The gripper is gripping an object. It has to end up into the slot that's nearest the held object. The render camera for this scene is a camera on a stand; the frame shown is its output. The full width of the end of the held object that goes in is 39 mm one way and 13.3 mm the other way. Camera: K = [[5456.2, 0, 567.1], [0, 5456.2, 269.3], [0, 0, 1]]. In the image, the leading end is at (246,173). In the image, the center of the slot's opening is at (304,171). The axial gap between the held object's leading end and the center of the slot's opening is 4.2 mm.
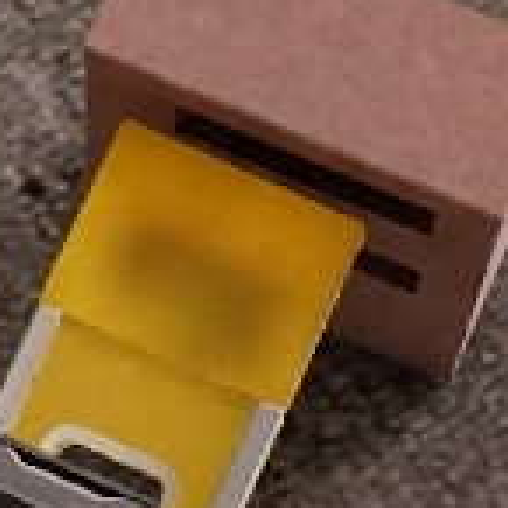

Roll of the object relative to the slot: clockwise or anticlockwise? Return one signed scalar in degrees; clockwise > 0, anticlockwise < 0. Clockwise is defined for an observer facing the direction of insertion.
1
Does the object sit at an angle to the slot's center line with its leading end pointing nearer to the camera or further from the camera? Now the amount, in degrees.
nearer, 9°
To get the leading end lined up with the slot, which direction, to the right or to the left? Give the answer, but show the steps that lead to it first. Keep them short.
Leading end at (246,173), slot at (304,171)
Gap along the axis ≈ 4.2 mm
Pushed straight in, it lands at (257,148)
Its miss has a component of 52.8 px to the left
Scale that way ≈ 6.79 px/mm
Offset = 52.8 / 6.79 = 7.8 mm
=> right
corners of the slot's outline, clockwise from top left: (176,104), (437,213), (431,237), (174,130)
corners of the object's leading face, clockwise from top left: (123,117), (367,225), (367,229), (126,122)
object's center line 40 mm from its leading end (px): (134,421)
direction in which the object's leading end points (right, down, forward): [0.40, -0.91, 0.08]
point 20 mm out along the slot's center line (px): (252,293)
